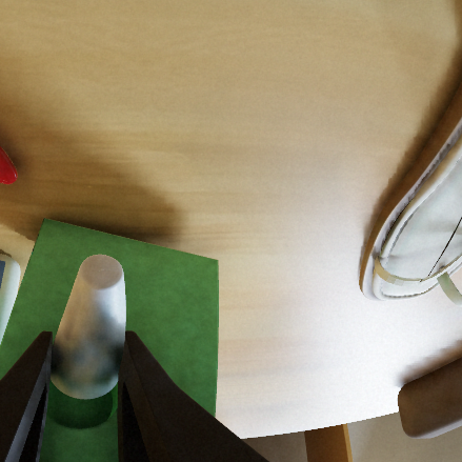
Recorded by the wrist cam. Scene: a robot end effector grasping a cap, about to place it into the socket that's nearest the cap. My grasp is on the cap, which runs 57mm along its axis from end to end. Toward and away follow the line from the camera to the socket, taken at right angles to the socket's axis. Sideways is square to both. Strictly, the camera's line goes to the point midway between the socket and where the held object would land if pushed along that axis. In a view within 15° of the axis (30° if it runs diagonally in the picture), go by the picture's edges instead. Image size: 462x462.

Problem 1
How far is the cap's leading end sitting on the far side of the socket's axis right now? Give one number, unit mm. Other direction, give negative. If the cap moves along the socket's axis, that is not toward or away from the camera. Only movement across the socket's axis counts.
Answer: 4.5

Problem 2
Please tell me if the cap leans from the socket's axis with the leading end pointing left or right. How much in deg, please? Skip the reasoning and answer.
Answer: right, 4.1 deg

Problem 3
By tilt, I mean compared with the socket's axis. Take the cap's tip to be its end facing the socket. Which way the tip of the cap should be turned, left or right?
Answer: It should be turned to the left.
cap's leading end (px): [84, 367]
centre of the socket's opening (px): [78, 389]
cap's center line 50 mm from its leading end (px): [98, 286]
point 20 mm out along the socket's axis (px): [86, 370]
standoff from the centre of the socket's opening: 9.7 mm
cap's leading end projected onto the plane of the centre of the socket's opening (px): [80, 376]
